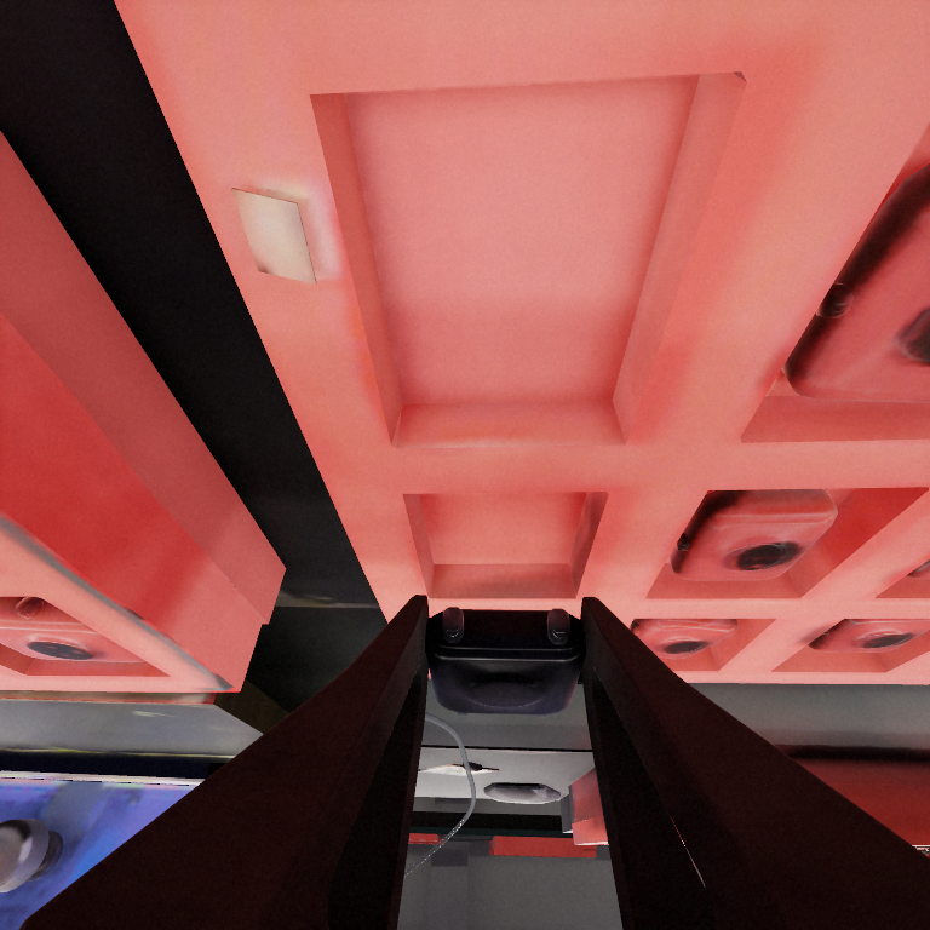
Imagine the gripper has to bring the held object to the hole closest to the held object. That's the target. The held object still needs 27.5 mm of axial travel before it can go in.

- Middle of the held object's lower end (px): (503, 649)
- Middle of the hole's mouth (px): (502, 554)
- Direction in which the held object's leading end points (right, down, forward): [0.04, -0.72, 0.70]
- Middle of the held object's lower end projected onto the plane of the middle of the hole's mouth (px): (500, 547)
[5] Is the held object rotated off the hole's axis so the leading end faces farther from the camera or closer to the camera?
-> Farther
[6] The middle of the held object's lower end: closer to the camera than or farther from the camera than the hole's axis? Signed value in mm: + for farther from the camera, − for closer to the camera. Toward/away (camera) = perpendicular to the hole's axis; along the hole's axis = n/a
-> -3.8
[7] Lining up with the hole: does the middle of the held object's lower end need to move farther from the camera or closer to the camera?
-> Farther
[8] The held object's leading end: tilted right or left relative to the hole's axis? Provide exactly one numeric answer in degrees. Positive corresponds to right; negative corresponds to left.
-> 0
